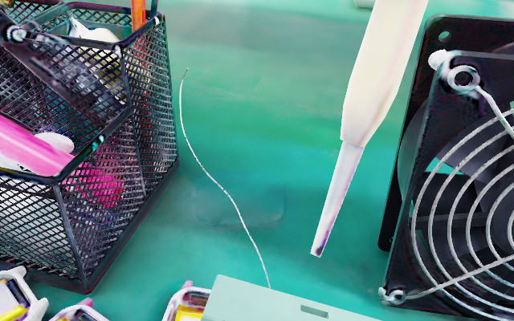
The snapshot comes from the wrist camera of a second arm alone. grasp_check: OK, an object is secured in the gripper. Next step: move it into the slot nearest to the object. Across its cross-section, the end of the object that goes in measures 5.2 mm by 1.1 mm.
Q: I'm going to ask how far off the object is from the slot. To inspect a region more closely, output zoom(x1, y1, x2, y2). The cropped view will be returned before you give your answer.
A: zoom(160, 81, 400, 321)
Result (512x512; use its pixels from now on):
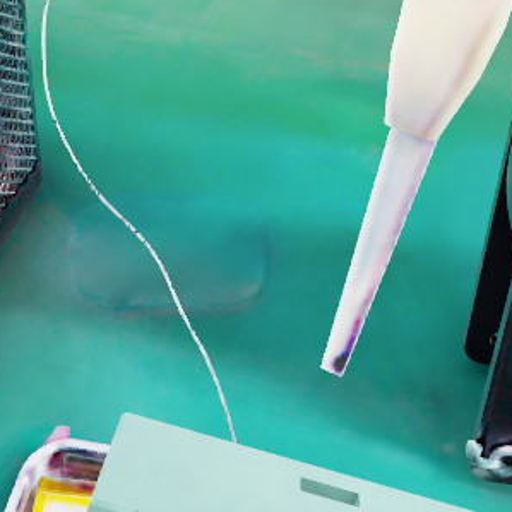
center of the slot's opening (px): (329, 492)
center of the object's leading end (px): (331, 371)
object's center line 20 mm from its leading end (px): (383, 218)
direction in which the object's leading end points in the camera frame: [-0.27, 0.93, 0.26]
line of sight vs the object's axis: 67°
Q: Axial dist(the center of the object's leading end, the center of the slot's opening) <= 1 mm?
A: no
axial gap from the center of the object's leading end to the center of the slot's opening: 12.9 mm
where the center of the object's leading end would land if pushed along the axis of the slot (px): (301, 465)
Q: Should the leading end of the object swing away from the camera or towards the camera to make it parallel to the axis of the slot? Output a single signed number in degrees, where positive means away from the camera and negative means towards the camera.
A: -1
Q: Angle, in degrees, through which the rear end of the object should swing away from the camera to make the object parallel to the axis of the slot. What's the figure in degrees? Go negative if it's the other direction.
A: +1
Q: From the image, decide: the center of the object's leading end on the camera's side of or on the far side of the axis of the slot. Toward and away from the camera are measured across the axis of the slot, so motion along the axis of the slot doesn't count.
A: far side
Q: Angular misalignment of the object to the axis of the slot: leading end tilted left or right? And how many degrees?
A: 1° left
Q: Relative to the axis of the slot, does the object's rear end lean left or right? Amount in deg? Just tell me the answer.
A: 1° right
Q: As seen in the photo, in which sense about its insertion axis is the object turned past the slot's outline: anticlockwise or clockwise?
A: clockwise
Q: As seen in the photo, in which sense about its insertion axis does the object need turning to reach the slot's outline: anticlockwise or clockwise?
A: anticlockwise
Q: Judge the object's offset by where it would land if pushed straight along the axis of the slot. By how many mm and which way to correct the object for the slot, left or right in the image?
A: 4.1 mm right
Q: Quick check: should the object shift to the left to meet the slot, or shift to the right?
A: It should shift to the right.
